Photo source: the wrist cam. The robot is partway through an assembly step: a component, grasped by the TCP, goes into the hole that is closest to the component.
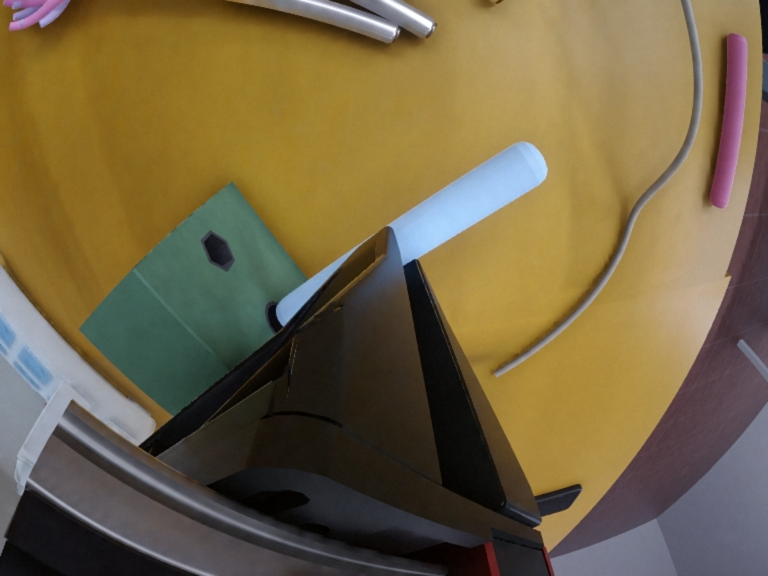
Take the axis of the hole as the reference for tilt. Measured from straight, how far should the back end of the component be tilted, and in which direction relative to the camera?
9°, away from the camera
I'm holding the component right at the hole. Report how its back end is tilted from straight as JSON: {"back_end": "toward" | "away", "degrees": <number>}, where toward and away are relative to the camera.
{"back_end": "toward", "degrees": 9}
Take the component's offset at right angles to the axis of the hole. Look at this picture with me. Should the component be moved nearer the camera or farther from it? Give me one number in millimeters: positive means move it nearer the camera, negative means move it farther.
+1.9 mm
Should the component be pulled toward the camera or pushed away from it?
pulled
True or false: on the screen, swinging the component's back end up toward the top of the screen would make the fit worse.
True
